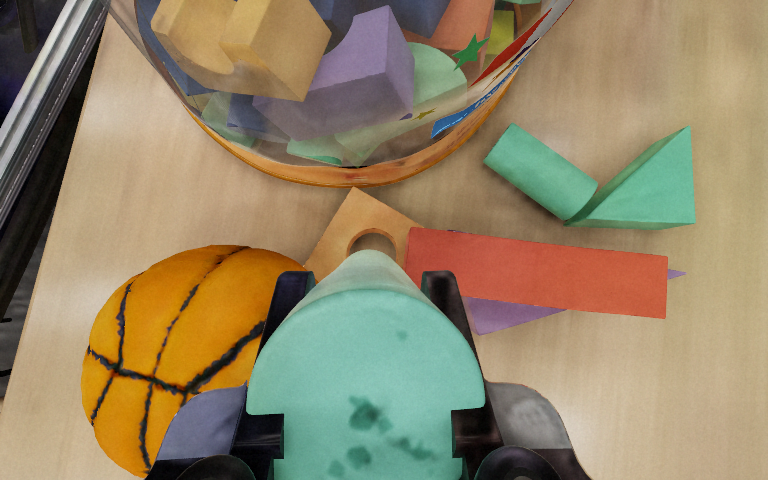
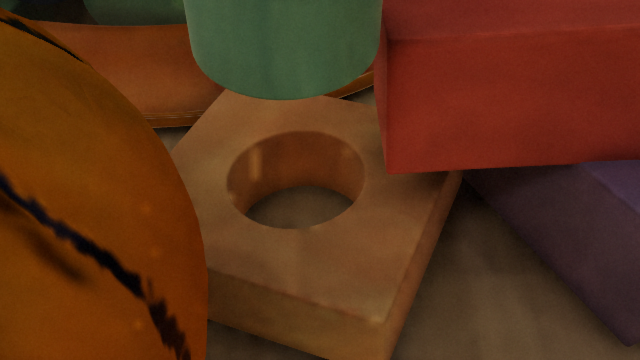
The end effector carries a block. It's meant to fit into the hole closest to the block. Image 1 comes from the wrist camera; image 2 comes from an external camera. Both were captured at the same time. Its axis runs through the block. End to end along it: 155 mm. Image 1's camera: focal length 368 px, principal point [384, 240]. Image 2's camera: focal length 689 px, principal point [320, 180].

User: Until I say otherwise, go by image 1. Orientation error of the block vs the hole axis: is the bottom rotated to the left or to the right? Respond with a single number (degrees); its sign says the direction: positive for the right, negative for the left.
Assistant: -2
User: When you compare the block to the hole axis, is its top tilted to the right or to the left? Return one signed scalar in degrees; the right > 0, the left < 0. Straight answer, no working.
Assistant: 2
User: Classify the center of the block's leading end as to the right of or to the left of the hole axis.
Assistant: left
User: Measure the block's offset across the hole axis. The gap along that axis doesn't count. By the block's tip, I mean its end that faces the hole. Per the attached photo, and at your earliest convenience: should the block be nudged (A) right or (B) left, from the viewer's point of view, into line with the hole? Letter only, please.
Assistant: A
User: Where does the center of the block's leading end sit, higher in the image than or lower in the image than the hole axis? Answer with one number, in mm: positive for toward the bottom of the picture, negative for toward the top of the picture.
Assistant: 18.9
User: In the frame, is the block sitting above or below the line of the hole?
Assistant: Below
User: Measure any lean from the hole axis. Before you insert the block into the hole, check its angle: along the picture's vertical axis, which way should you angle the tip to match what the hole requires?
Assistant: Down
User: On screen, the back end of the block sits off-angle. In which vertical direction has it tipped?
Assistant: Down
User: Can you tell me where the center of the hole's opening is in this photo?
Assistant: [372, 255]
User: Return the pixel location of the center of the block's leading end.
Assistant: [369, 281]
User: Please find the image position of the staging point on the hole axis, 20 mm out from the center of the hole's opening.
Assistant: [371, 253]
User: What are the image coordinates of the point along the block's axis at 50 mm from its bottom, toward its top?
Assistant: [368, 295]
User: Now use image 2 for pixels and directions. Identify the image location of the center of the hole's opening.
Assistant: [297, 176]
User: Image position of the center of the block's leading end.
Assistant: [285, 41]
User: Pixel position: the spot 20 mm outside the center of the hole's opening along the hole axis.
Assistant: [291, 116]
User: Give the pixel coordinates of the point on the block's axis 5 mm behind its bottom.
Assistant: [284, 20]
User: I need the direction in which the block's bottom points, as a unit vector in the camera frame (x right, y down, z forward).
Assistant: [0.01, 0.67, 0.74]
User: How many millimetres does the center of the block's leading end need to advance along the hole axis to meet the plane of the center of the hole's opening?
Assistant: 52.0 mm
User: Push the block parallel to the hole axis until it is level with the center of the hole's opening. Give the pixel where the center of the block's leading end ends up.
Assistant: [303, 225]
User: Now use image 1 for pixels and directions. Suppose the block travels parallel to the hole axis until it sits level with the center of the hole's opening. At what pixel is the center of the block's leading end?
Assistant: [371, 281]
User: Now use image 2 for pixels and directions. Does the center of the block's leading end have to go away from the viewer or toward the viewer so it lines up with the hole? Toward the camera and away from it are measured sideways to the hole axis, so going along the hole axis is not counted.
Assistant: away
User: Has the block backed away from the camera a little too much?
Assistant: No
